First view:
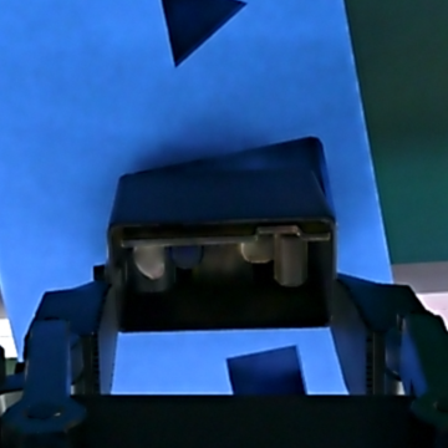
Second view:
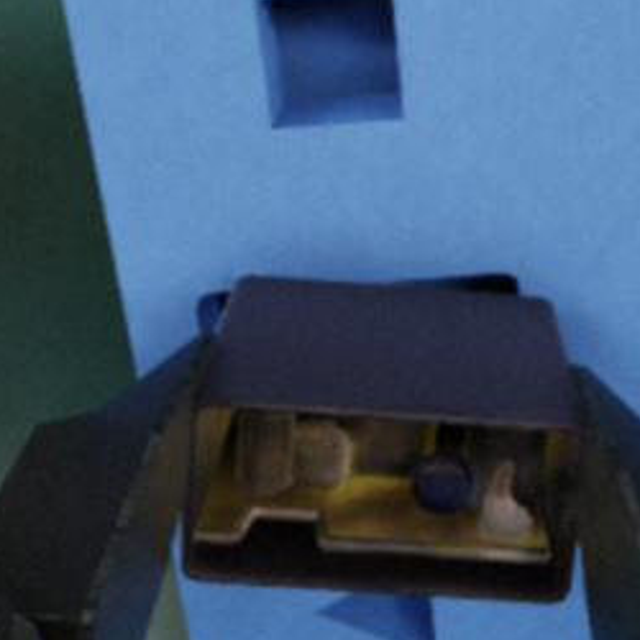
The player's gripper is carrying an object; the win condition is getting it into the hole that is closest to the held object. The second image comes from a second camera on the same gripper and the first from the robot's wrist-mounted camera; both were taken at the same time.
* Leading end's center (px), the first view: (217, 218)
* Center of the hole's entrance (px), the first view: (231, 206)
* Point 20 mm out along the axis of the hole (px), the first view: (237, 226)
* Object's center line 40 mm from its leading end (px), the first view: (222, 276)
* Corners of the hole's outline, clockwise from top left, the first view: (122, 175), (320, 134), (340, 238), (145, 277)
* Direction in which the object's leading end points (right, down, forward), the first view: [0.03, -0.25, 0.97]
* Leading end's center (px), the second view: (389, 359)
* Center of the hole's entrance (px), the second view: (364, 361)
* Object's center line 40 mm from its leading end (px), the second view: (383, 506)
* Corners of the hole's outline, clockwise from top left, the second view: (193, 294), (519, 272), (528, 424), (219, 444)
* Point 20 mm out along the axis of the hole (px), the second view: (355, 432)
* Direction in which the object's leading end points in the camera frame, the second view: [-0.02, -0.29, 0.96]
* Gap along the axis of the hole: 2.7 mm
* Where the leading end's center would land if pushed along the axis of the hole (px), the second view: (390, 350)
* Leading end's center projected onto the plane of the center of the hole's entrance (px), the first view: (216, 216)

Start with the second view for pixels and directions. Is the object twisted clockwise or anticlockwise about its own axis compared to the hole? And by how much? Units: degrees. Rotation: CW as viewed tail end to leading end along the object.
Clockwise, 10°

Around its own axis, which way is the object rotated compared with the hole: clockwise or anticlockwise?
Clockwise

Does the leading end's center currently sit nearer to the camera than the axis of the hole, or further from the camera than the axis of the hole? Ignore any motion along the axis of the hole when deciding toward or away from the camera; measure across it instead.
Nearer

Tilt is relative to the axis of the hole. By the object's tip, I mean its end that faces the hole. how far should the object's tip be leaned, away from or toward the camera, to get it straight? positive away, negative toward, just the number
-4°

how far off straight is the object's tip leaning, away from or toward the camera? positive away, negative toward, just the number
+4°

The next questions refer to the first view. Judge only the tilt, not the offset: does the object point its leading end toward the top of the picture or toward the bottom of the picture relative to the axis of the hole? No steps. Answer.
Up

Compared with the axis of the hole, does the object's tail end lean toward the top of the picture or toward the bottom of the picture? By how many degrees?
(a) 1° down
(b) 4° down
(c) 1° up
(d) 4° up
b

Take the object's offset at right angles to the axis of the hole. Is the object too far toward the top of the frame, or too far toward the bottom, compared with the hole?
Too far toward the bottom

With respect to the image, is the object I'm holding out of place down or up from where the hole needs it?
down
